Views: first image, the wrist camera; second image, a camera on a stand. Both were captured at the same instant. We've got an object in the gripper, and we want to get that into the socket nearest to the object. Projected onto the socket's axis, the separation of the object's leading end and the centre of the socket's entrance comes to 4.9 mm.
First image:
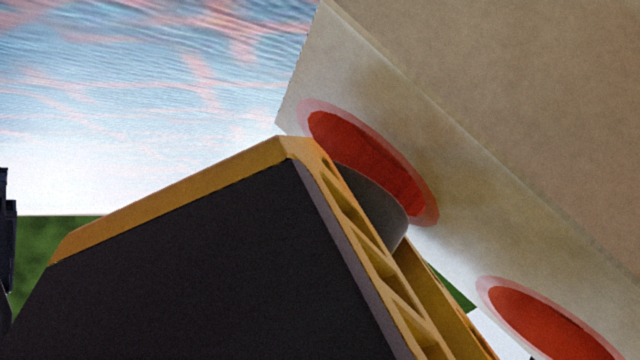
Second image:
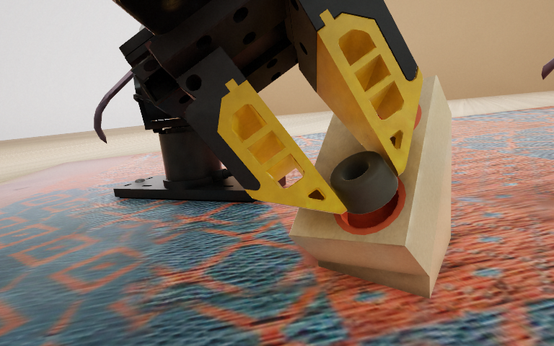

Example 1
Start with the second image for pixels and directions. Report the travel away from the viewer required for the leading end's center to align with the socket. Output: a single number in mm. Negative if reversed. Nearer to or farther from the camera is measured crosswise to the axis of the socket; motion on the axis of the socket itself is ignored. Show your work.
The second image: leading end at (368, 192), socket at (367, 200)
The first image: leading end at (347, 191), socket at (364, 165)
Let g be the gap along the axis, d the offset away from the second image's camera, and s the offset to the right in the second image
s ≈ 2.6 mm
In the second image it looks 2.2 mm out along the axis: 0.65 g + 0.76 d - 0.01 s = 2.2
In the first image it looks 5.5 mm out along the axis: 0.95 g - 0.21 d + 0.24 s = 5.5
Solving: g = 4.9 mm, d = -1.2 mm
Answer: 1.2
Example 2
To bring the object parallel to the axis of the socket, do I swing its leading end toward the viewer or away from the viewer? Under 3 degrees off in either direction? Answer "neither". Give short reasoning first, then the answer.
If it were straight, the object would be seen about 41° from end-on
It's seen about 53° from end-on
Its back end leans 53 - 41 = 12° away from the viewer, so its leading end points toward the viewer
Answer: Away
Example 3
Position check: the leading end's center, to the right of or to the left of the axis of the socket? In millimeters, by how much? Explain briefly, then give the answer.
Leading end at (368, 192), socket at (367, 200)
Gap along the axis ≈ 4.9 mm
Pushed straight in, it lands at (373, 198)
Its miss has a component of 6.1 px to the right
Scale that way ≈ 2.37 px/mm
Offset = 6.1 / 2.37 = 2.6 mm
Answer: Right, 2.6 mm
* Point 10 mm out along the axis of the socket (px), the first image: (328, 206)
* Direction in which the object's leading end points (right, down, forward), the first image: [0.47, -0.83, 0.31]
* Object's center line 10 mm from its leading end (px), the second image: (358, 175)
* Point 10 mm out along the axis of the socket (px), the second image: (357, 188)
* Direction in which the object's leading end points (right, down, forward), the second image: [0.54, 0.72, 0.43]
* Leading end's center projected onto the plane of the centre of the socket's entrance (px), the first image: (364, 171)
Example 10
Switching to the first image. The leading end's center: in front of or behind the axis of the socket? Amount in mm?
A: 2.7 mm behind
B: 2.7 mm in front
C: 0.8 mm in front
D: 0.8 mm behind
A
